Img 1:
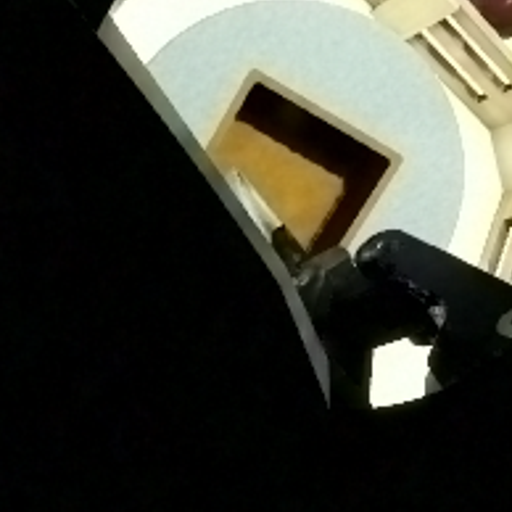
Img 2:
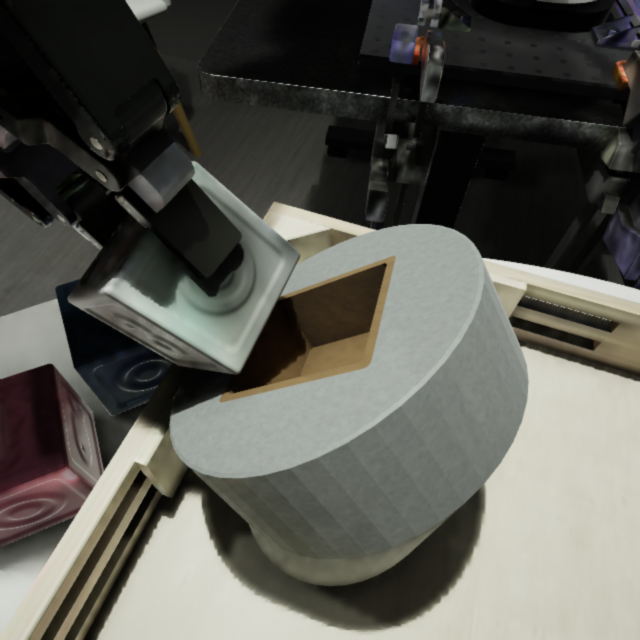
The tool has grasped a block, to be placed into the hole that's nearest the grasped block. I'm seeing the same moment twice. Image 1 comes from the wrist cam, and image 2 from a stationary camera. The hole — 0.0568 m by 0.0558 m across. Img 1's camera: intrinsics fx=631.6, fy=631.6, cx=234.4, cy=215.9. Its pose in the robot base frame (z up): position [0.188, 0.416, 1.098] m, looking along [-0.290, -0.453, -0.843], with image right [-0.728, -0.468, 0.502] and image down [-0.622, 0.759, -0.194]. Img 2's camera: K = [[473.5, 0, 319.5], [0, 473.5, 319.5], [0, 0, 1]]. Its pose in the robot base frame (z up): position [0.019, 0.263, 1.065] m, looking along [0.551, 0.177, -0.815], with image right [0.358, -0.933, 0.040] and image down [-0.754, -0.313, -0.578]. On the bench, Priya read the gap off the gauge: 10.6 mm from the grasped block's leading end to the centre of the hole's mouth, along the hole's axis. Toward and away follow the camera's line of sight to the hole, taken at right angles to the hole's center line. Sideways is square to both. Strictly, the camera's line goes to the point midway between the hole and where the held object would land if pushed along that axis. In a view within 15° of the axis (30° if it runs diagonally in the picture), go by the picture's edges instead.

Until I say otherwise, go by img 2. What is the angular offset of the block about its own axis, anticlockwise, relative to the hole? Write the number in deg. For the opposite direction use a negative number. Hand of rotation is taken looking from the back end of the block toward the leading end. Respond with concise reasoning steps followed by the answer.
Across its leading end, its midline runs from (207, 371) to (267, 261)
Matched to the hole, that would run from (223, 368) to (251, 268)
So it's rolled about 24° clockwise
Answer: -24
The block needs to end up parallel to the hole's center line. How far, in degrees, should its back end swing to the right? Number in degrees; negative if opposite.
15
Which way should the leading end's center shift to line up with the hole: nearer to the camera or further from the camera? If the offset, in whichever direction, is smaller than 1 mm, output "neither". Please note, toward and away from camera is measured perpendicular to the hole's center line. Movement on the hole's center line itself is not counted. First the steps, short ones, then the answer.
Img 2: leading end at (238, 313), hole at (311, 325)
Img 1: leading end at (217, 262), hole at (284, 188)
Let g be the gap along the axis, d the offset away from img 2's camera, and s the offset to the right in img 2
s ≈ -20.2 mm
In img 2 it looks 21.4 mm out along the axis: 0.89 g + 0.46 d + 0.03 s = 21.4
In img 1 it looks -31.9 mm across the axis (right is positive): -0.96 d + 0.27 s = -31.9
Solving: g = 10.5 mm, d = 27.5 mm
Answer: nearer
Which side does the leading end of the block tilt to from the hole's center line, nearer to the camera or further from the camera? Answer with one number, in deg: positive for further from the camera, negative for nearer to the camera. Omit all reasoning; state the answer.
5
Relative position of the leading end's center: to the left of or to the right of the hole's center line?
left
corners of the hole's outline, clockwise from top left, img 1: (255, 80), (392, 160), (311, 288), (178, 216)
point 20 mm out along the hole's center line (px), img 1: (289, 200)
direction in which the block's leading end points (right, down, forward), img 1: [-0.13, -0.47, 0.87]
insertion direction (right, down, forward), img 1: [-0.01, -0.24, 0.97]
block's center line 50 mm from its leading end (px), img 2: (134, 240)
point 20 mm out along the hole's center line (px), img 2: (282, 285)
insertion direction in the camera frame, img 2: [0.50, 0.73, 0.46]
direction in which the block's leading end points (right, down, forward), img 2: [0.67, 0.53, 0.53]
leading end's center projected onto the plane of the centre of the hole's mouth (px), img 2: (253, 332)
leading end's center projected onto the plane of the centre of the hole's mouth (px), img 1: (218, 253)
